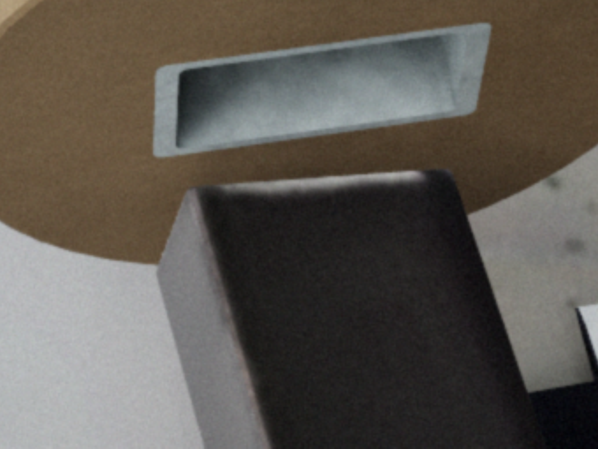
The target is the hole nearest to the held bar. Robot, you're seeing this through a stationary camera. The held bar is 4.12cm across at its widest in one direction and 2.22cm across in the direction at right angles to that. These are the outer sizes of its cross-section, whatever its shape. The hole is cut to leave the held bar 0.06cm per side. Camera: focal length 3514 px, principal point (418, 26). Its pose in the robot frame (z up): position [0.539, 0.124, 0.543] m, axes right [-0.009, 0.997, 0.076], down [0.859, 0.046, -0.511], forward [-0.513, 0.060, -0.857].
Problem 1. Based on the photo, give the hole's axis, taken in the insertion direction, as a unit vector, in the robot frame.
[-0.98, -0.21, 0.00]
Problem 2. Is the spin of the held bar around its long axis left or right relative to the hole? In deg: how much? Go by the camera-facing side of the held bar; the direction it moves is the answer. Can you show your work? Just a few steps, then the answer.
Across its leading end, its midline runs from (168, 228) to (432, 208)
Matched to the hole, that would run from (165, 246) to (437, 190)
So it's rolled about 13° right
=> right, 13 deg
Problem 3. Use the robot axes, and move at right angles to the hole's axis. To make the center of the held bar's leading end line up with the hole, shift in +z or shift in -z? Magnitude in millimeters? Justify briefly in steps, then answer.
Move right ≈ 6.4 mm, along [-0.21, 0.97, 0.15]
Move away from the camera ≈ -7.8 mm, along [-0.03, 0.14, -0.99]
z: 6.4 × 0.15 + -7.8 × -0.99 = 8.7 mm
=> +z, 8.7 mm
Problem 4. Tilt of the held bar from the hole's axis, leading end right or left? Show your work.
Leading end at (302, 218)
30 mm back along its center line: (356, 391)
If it were straight, that would be at (341, 403)
The difference has a component of 17.1 px right
At about 7.06 px/mm, that's 17.1 / 7.06 = 2.4 mm
Its rear end leans asin(2.4 / 30) = 5° that way, so its leading end points left
=> left
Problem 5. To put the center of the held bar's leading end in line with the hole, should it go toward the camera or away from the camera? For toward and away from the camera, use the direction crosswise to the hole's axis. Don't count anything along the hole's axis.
toward
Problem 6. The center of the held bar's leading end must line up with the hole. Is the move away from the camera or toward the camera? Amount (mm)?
toward, 7.8 mm
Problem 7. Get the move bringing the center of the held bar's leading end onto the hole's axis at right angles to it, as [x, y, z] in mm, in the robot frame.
[-1.1, 5.1, 8.7]
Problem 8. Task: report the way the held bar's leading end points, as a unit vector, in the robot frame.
[-0.96, -0.27, -0.10]
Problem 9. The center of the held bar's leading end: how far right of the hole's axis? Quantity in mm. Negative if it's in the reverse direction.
-6.4
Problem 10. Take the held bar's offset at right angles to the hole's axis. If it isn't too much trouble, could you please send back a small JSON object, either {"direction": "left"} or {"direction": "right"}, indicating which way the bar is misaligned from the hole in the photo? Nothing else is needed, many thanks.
{"direction": "left"}
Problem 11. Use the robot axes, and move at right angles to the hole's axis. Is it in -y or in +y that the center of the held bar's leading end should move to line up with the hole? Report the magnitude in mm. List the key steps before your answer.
Move right ≈ 6.4 mm, along [-0.21, 0.97, 0.15]
Move away from the camera ≈ -7.8 mm, along [-0.03, 0.14, -0.99]
y: 6.4 × 0.97 + -7.8 × 0.14 = 5.1 mm
=> +y, 5.1 mm
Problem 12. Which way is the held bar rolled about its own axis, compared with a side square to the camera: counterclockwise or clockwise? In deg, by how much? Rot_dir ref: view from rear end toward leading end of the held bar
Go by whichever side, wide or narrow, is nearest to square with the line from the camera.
clockwise, 24 deg
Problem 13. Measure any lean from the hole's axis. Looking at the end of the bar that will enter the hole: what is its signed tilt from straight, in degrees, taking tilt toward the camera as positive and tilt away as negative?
-5°
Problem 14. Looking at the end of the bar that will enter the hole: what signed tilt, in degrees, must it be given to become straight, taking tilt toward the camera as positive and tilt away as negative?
5°
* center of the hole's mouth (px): (320, 91)
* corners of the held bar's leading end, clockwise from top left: (185, 183), (453, 164), (412, 251), (152, 271)
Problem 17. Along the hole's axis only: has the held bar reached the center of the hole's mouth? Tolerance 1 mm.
no
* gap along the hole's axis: 15.8 mm
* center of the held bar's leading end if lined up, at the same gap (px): (340, 185)
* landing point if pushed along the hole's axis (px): (282, 124)
